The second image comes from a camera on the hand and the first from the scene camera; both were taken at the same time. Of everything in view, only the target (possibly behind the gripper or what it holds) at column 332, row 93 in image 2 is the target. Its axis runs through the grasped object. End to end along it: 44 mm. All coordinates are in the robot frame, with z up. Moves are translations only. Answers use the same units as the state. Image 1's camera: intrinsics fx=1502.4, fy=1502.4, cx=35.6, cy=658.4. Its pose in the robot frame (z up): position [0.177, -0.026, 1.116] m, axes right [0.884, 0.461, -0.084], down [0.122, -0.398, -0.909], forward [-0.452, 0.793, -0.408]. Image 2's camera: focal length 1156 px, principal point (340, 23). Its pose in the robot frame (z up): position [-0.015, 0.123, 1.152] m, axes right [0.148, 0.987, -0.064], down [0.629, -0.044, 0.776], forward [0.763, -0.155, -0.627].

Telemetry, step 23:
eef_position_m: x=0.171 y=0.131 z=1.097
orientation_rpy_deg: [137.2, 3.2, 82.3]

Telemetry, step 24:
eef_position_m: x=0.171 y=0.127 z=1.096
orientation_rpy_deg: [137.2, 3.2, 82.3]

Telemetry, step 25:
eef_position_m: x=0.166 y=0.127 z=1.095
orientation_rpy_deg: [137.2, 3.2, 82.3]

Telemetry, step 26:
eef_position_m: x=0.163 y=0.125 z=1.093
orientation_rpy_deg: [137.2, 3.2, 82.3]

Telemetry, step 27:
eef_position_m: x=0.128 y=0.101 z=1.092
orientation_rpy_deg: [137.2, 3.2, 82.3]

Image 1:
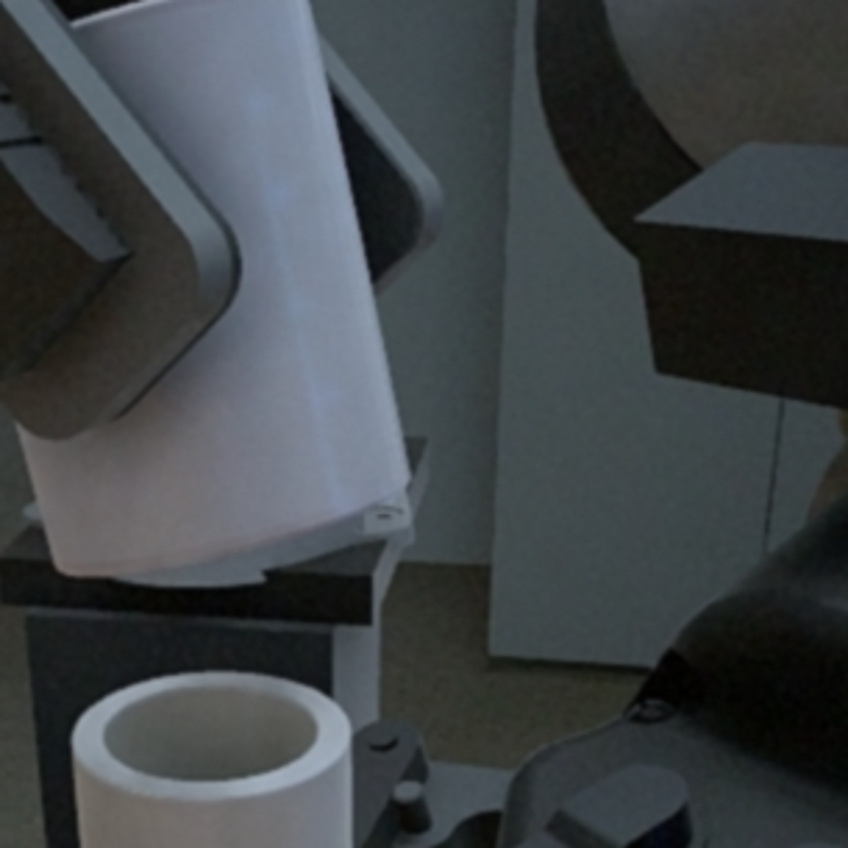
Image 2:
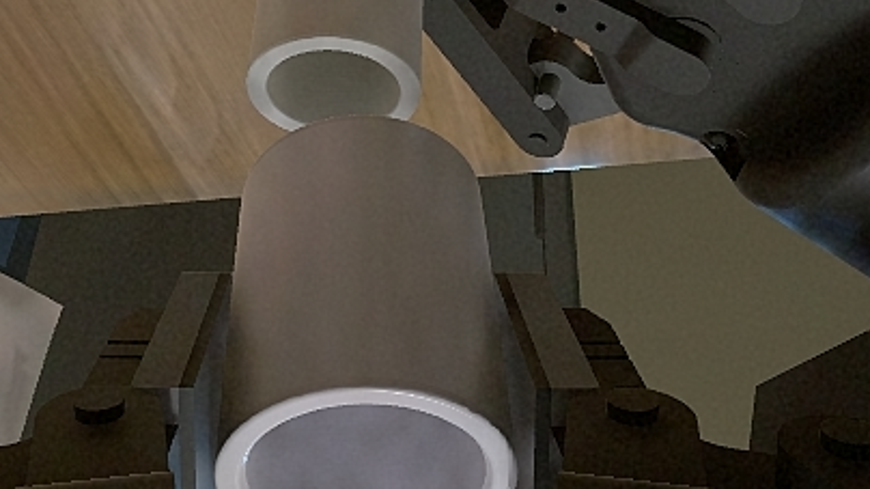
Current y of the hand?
0.101 m

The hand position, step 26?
x=0.163 y=0.125 z=1.093

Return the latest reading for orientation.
[137.2, 3.2, 82.3]

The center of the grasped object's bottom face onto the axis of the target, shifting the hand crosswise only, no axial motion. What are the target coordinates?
x=0.127 y=0.096 z=1.092

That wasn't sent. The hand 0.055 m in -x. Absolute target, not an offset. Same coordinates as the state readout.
x=0.073 y=0.101 z=1.092
